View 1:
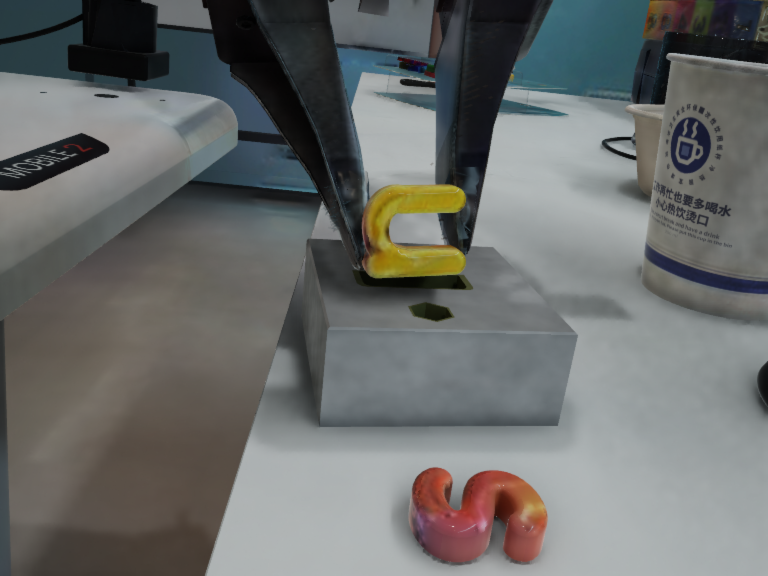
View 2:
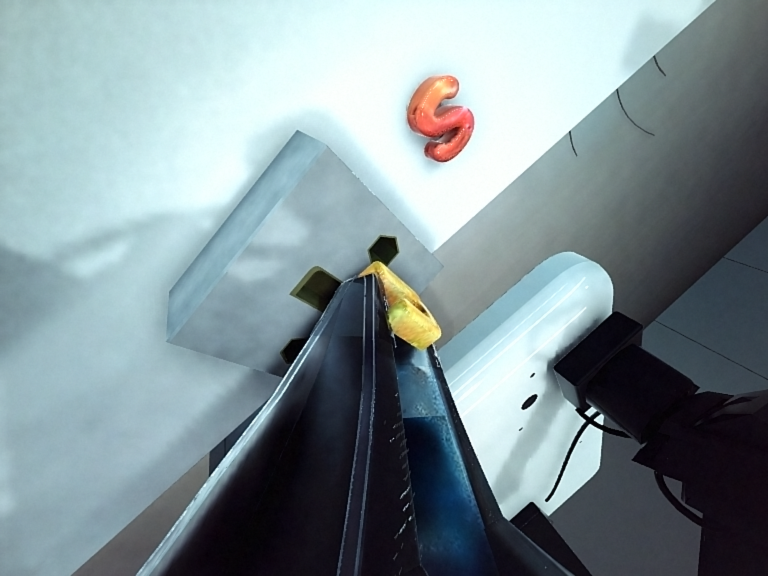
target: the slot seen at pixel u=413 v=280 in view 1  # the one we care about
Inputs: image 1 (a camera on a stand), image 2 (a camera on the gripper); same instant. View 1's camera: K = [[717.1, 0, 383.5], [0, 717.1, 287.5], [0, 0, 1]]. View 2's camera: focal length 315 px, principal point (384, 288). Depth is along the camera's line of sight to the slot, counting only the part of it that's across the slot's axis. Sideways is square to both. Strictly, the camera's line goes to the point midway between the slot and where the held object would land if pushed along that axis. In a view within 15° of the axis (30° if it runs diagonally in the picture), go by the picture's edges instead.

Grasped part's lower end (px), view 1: (413, 275)
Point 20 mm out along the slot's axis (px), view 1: (422, 205)
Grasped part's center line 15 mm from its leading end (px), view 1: (414, 212)
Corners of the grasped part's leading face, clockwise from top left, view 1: (363, 273), (458, 270), (465, 276), (367, 280)
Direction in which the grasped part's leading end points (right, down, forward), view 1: [0.01, 0.97, 0.23]
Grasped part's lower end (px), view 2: (388, 282)
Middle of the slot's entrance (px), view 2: (340, 301)
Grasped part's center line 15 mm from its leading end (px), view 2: (411, 318)
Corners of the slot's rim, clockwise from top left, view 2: (318, 268), (378, 307), (358, 329), (294, 295)
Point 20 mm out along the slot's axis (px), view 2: (368, 342)
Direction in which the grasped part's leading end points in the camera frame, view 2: [-0.41, -0.64, 0.65]
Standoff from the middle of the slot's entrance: 7 mm
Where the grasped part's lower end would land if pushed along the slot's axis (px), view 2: (377, 272)
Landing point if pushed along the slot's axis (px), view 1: (410, 301)

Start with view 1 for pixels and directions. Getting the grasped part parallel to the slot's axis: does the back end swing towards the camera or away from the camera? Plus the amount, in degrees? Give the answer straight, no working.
7° towards

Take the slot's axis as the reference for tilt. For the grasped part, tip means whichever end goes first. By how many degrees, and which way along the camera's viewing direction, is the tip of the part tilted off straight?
7° toward the camera

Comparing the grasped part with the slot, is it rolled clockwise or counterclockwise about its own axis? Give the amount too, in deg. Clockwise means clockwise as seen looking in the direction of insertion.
2° clockwise

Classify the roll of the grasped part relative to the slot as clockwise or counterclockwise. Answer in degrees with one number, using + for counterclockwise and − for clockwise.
-2

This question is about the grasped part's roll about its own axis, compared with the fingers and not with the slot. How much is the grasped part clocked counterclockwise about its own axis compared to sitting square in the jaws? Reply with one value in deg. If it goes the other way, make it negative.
0

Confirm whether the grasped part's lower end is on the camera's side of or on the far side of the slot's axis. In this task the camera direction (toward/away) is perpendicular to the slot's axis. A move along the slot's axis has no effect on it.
Camera's side

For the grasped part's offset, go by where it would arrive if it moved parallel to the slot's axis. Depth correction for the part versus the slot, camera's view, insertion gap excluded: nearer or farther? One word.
farther

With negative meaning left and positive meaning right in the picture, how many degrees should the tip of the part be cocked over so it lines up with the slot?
-7°

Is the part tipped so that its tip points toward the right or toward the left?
Its tip points toward the right.
